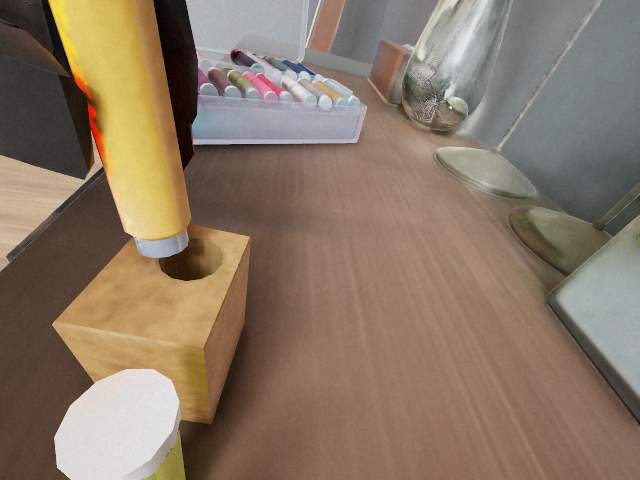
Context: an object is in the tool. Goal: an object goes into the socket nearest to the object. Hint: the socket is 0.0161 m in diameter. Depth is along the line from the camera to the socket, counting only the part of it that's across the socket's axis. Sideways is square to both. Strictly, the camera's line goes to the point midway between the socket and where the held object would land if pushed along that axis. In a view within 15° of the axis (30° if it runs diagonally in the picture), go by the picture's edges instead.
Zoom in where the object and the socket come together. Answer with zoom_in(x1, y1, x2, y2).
zoom_in(0, 0, 380, 380)
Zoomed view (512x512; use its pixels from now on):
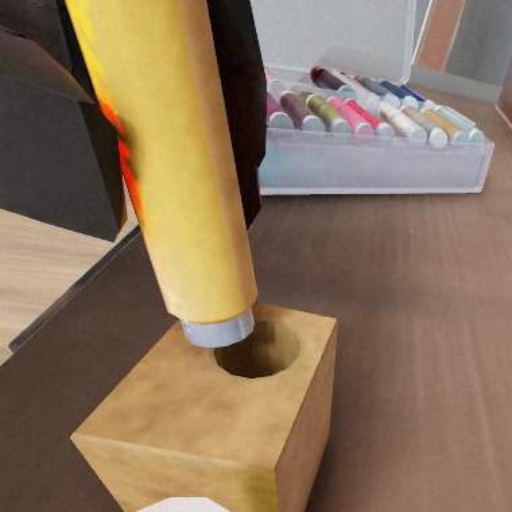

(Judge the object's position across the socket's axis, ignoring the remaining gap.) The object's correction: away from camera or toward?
Toward the camera.

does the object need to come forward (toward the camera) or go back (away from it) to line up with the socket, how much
forward, 5.0 mm

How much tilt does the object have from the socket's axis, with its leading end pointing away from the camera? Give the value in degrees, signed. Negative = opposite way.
-10

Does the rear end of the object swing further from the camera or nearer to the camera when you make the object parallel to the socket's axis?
nearer

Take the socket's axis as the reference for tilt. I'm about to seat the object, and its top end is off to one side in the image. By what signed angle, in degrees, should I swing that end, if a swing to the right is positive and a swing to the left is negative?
3°

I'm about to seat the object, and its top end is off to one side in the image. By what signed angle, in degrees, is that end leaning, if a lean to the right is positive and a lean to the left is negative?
-3°
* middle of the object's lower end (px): [221, 329]
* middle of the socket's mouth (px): [259, 347]
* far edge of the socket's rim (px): [254, 321]
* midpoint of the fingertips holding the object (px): [195, 167]
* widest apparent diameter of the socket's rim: 87 px
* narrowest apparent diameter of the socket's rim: 56 px
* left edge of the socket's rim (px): [213, 354]
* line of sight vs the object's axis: 58 degrees
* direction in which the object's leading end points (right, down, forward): [-0.09, 0.84, 0.54]
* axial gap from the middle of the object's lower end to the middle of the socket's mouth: 1.6 mm
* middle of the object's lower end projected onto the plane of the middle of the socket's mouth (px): [222, 335]
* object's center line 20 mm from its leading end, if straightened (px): [204, 241]
